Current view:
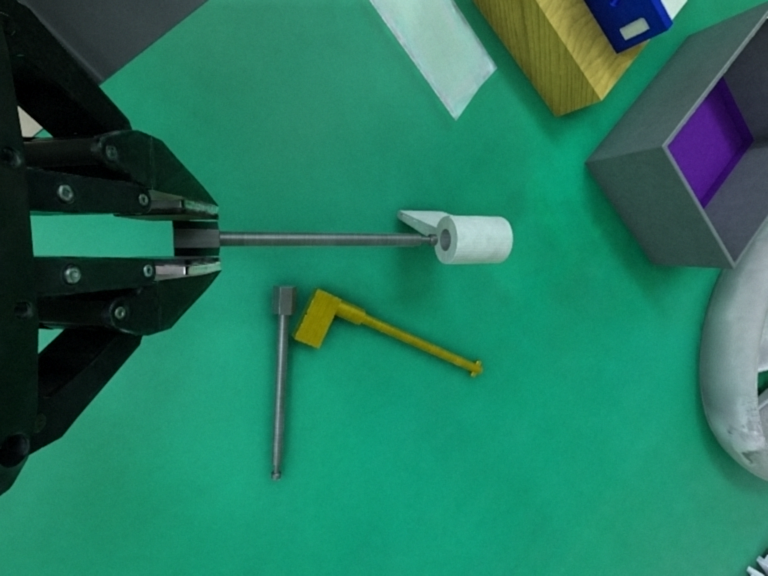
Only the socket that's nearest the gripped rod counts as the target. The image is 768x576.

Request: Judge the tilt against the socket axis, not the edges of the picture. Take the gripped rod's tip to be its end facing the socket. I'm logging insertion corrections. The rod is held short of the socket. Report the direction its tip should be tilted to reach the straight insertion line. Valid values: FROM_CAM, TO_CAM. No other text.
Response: TO_CAM

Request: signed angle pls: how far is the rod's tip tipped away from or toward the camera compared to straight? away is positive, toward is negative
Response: +5°

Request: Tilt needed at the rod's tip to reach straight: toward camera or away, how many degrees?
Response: Toward, 5°

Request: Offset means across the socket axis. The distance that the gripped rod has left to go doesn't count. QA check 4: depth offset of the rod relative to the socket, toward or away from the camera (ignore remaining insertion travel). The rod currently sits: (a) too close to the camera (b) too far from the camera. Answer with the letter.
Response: a

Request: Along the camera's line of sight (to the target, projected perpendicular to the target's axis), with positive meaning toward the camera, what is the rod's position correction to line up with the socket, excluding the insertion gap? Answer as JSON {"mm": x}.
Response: {"mm": -1.7}
